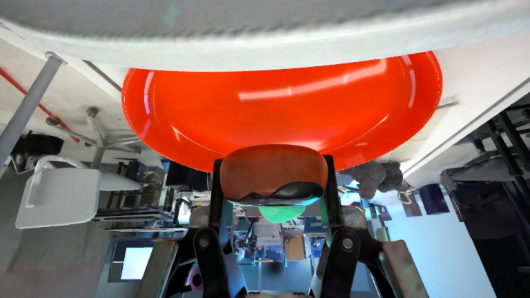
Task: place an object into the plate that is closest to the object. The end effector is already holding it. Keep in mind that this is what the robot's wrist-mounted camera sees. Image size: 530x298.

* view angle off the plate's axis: 62°
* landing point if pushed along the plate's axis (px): [272, 129]
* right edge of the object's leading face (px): [320, 155]

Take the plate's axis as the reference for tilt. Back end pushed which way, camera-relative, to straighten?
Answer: Toward the camera.

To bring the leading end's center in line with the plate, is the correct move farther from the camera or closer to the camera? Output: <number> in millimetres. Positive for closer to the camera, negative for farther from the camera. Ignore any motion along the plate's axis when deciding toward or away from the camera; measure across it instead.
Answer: -15.3

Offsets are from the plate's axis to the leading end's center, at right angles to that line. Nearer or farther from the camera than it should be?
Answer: nearer
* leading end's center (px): [272, 156]
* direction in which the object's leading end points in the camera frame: [-0.01, -0.96, 0.28]
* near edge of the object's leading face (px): [271, 142]
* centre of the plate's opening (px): [276, 140]
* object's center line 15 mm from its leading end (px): [273, 182]
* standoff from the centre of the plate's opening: 18.8 mm
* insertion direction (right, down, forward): [-0.01, -0.90, 0.43]
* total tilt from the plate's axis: 9°
